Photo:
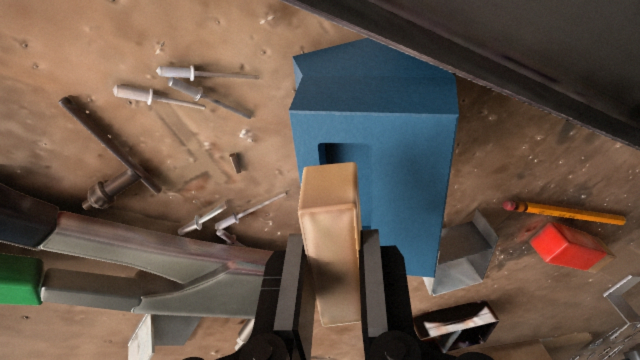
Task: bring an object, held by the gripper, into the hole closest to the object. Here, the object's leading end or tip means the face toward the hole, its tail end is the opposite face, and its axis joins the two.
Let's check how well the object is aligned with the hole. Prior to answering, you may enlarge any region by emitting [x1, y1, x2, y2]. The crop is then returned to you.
[130, 0, 490, 360]
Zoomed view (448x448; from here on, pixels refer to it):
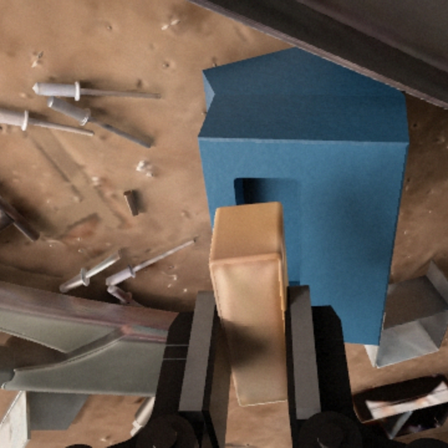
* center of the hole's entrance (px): [269, 248]
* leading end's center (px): [259, 285]
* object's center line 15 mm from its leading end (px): [257, 326]
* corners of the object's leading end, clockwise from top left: [214, 204], [282, 200], [294, 350], [240, 352]
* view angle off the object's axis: 45 degrees
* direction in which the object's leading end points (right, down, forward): [0.05, -0.62, 0.78]

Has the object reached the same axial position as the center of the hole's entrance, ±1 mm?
no
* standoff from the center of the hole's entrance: 3.4 cm
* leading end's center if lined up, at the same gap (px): [255, 325]
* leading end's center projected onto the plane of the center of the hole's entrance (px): [273, 208]

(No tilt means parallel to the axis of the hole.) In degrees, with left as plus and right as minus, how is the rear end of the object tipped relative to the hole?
-6°

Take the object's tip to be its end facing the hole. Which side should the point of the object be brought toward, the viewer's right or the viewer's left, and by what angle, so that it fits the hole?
The viewer's right, 6°

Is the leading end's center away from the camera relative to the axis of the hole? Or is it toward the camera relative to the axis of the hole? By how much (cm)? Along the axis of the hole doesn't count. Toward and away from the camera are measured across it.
toward, 1.9 cm

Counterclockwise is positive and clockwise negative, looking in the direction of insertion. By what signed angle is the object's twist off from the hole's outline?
+2°

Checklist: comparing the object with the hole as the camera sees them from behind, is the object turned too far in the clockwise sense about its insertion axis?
No

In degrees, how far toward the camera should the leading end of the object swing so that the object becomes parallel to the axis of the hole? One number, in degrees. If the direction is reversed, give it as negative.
5

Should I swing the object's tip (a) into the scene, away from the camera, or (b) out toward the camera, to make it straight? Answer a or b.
b
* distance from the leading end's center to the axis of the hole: 1.9 cm
